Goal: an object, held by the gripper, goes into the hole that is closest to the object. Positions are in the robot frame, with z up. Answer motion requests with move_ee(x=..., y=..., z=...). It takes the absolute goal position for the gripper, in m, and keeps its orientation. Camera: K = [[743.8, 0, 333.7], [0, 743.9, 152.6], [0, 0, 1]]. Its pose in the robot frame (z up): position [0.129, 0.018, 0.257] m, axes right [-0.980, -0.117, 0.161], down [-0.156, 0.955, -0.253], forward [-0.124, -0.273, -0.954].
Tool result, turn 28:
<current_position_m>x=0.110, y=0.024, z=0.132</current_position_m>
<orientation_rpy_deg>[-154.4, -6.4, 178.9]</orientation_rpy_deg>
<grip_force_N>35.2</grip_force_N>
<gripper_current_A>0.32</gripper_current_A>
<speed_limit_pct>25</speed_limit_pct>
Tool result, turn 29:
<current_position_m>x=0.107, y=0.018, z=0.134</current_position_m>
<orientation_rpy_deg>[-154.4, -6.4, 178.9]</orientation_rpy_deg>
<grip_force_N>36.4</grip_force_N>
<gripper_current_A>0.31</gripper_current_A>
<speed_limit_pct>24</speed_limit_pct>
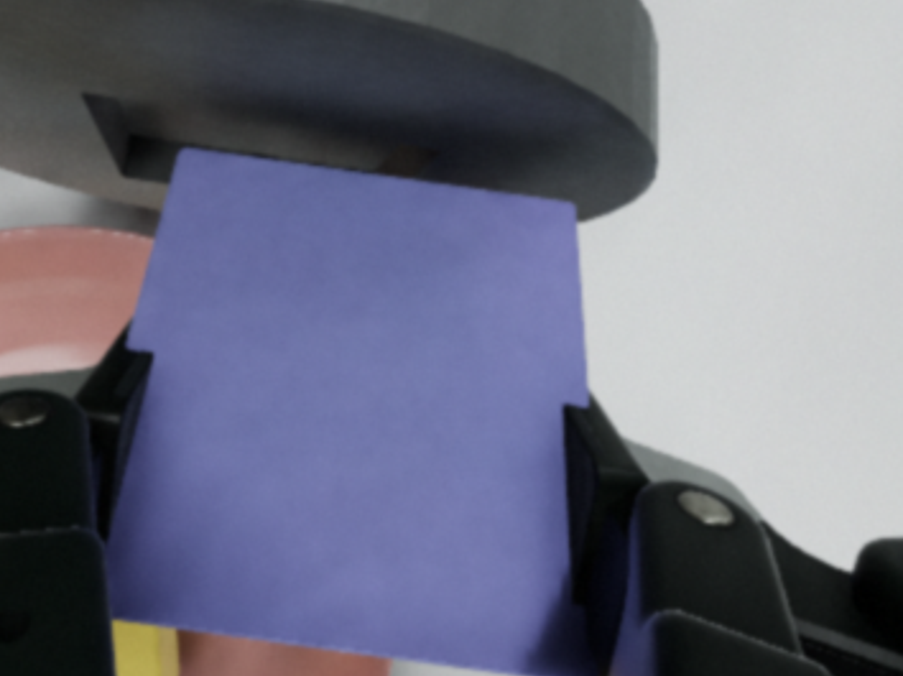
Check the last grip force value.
36.4 N

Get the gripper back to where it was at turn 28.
move_ee(x=0.110, y=0.024, z=0.132)
